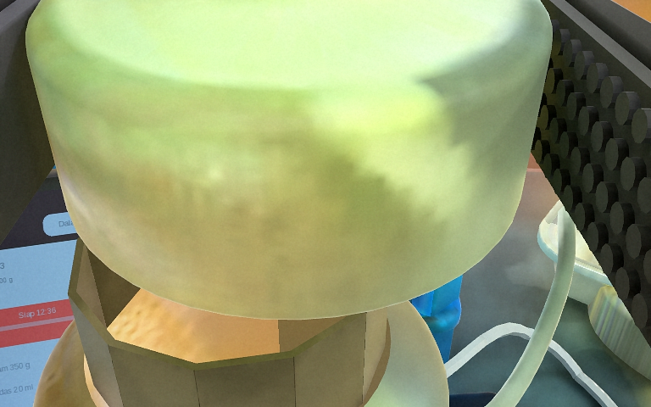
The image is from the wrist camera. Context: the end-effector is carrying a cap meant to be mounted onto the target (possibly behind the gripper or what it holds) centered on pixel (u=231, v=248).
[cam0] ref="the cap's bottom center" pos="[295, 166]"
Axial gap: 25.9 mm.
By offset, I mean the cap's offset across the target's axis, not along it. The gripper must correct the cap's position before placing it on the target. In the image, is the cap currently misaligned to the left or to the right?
To the right
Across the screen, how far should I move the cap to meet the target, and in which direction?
11.3 mm to the left
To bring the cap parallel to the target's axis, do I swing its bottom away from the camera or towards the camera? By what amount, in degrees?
0°
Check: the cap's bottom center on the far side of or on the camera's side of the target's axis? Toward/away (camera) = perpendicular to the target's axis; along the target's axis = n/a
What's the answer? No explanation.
camera's side
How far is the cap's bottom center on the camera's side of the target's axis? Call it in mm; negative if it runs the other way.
+14.1
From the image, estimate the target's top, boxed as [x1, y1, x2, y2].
[70, 163, 390, 370]
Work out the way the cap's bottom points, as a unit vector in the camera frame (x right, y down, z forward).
[-0.01, 0.81, 0.59]
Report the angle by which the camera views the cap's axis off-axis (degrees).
57°
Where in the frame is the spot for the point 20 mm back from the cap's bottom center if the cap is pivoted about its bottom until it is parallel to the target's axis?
[292, 36]
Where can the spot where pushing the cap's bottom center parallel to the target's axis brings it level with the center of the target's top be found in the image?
[299, 295]
